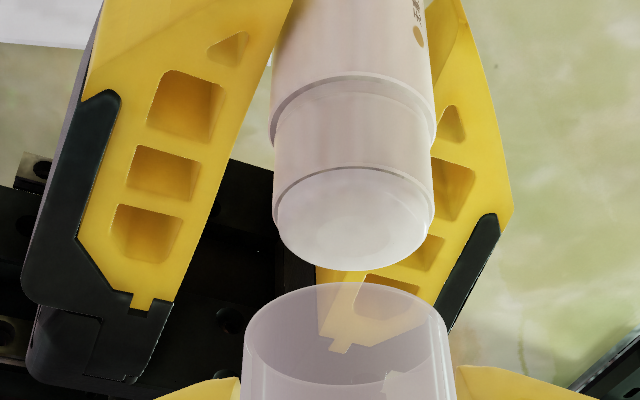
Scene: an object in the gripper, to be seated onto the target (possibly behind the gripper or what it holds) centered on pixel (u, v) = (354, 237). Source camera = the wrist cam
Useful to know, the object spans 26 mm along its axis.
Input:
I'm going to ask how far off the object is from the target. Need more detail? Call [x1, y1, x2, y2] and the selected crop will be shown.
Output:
[160, 70, 490, 400]
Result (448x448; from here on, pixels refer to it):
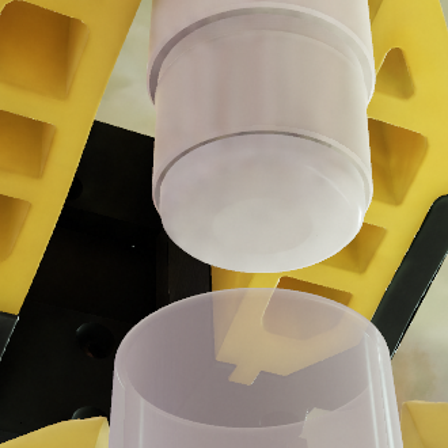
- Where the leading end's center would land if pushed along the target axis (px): [248, 238]
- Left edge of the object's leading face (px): [115, 369]
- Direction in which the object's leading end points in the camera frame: [-0.01, -0.75, 0.66]
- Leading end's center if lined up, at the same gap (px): [269, 355]

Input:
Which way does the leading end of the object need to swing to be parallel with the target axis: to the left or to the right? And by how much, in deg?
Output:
0.4° right

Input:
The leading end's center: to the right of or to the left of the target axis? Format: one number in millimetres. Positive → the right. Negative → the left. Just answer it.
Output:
-1.7
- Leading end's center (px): [251, 365]
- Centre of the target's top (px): [264, 227]

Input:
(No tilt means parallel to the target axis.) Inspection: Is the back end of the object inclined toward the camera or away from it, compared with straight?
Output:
The back end is inclined 4.5° toward the camera.

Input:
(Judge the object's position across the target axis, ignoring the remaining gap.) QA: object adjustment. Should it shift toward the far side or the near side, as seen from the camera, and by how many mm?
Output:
Near side, 1.9 mm
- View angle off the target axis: 55.7°
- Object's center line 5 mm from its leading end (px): [253, 413]
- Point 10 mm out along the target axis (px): [267, 315]
